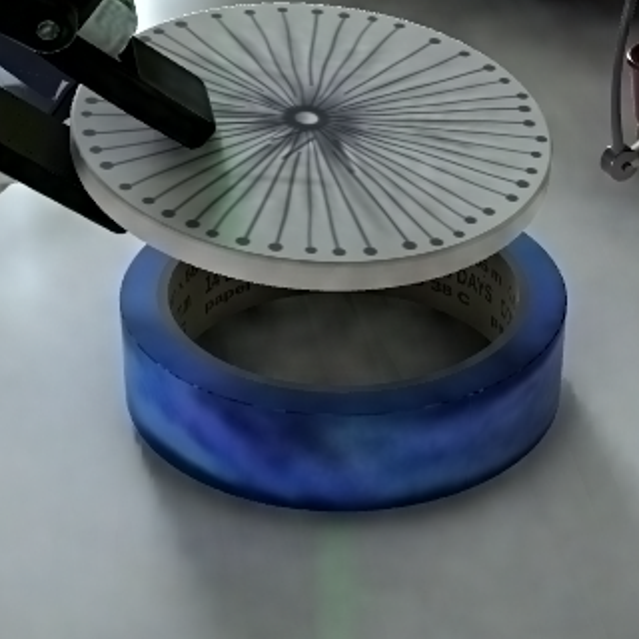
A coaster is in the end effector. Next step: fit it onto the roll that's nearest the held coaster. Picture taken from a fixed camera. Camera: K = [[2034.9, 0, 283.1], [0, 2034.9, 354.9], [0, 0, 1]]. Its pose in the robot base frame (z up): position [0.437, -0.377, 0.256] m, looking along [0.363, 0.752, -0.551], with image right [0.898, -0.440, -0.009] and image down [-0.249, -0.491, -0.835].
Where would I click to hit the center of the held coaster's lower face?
[310, 151]
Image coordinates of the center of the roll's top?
[342, 287]
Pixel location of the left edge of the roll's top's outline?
[119, 287]
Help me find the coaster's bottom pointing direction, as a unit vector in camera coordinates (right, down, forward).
[-0.07, 0.78, 0.62]
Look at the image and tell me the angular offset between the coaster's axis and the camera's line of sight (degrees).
57°
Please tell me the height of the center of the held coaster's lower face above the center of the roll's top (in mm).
25.0 mm
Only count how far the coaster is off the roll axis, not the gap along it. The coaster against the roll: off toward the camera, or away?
away
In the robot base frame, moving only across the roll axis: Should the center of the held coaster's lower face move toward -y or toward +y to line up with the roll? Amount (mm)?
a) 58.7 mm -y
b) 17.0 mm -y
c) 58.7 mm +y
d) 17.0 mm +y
b
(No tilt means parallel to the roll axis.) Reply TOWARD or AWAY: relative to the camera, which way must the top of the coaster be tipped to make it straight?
AWAY
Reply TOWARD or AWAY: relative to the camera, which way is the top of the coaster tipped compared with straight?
TOWARD
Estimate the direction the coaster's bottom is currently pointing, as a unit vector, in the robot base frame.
[-0.03, 0.12, -0.99]
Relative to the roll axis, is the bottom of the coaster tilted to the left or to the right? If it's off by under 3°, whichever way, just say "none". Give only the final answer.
Left
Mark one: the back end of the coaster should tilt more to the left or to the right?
left
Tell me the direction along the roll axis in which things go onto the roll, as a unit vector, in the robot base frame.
[0.00, 0.00, -1.00]
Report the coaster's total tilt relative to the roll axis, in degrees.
7°
